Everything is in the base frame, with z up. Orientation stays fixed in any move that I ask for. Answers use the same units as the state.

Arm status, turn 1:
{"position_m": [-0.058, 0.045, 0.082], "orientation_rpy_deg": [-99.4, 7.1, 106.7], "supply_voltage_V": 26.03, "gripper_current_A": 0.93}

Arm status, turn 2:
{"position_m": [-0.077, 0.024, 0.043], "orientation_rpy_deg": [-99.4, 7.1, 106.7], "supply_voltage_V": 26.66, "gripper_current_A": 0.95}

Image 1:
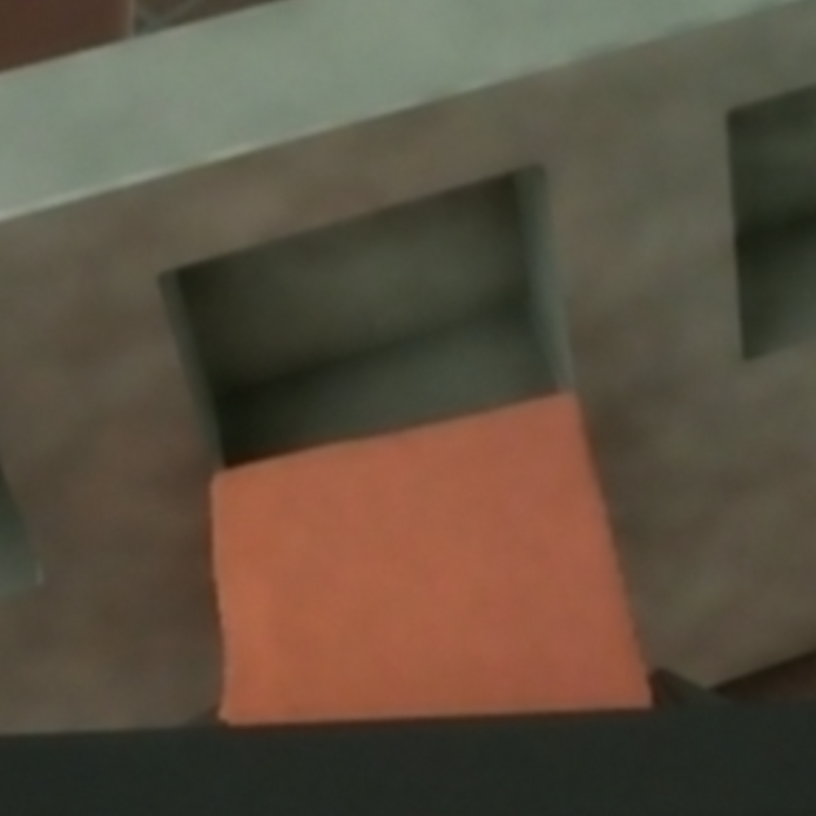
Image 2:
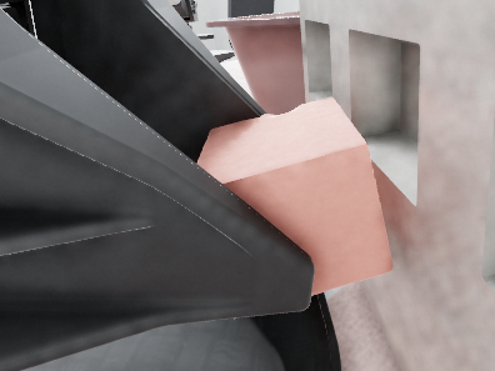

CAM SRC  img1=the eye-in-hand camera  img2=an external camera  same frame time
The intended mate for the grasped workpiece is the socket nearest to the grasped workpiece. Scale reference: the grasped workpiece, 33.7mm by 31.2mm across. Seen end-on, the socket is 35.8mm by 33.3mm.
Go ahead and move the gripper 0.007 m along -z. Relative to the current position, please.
[0.000, 0.000, -0.007]
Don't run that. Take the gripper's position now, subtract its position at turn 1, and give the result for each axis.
[-0.019, -0.021, -0.039]
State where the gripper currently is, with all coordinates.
[-0.077, 0.024, 0.043]
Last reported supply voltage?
26.66 V
